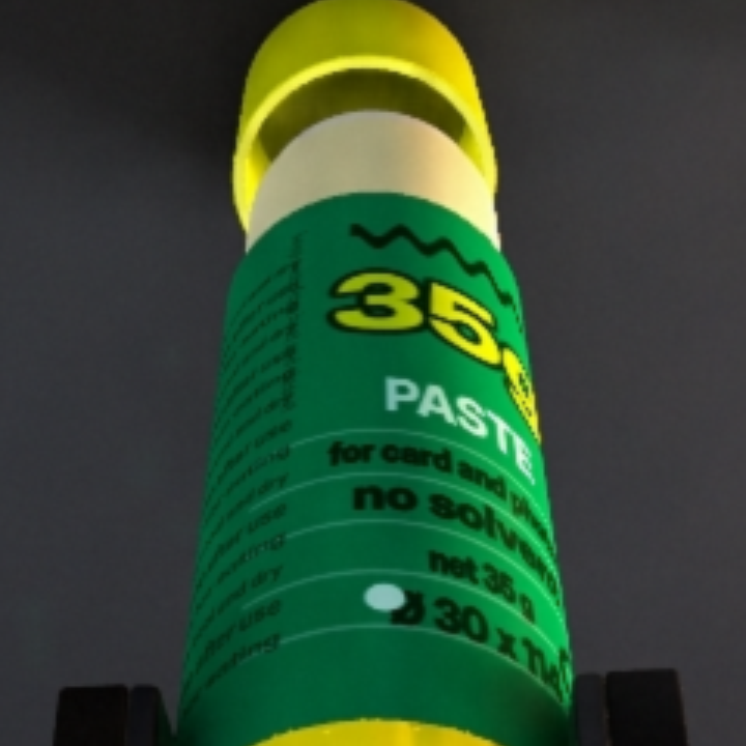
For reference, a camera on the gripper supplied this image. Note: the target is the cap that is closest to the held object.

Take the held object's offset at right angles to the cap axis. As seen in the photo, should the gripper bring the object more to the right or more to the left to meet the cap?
It should bring it more to the left.
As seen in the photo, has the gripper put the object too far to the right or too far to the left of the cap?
It has put it too far to the right.
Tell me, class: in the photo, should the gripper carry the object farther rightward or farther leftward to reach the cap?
It should carry it farther leftward.
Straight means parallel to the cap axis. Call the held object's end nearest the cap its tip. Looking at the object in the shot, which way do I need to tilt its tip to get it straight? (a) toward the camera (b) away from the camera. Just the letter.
b
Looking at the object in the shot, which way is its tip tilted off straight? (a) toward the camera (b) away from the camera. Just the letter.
a
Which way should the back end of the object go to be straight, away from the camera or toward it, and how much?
Toward the camera, 7 degrees.
